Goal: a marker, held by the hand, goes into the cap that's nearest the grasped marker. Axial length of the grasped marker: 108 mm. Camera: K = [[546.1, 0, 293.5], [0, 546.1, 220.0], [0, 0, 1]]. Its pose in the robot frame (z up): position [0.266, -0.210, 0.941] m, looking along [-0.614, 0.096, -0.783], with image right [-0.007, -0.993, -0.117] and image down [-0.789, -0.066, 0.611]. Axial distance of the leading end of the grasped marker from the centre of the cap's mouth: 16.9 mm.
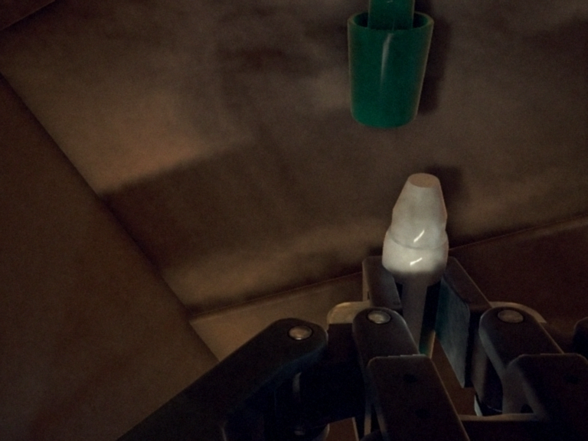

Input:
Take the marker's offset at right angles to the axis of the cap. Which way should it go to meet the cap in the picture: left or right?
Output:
Left
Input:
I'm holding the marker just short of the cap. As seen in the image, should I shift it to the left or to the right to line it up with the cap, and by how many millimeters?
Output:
To the left, 11.7 mm
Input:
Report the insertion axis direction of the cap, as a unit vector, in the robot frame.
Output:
[1.00, 0.02, -0.05]
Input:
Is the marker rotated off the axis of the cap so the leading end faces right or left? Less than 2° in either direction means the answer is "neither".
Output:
neither
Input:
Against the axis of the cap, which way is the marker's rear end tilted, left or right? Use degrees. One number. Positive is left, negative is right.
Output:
-0.3
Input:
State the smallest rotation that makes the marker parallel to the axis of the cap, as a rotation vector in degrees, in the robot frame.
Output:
[0, -3, 0]
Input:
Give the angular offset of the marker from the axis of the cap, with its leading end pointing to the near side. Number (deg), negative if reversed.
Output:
-2.8
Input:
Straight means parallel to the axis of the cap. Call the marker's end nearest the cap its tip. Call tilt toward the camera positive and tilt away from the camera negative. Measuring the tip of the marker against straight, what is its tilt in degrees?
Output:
-2.8°
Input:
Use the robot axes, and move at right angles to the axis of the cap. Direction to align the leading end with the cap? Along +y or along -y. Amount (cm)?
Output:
+y, 1.15 cm
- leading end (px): (423, 180)
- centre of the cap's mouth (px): (383, 114)
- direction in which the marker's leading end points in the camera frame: [-0.02, -0.85, -0.53]
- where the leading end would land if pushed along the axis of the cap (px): (431, 120)
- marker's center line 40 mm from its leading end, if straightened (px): (408, 294)
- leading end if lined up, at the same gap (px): (378, 173)
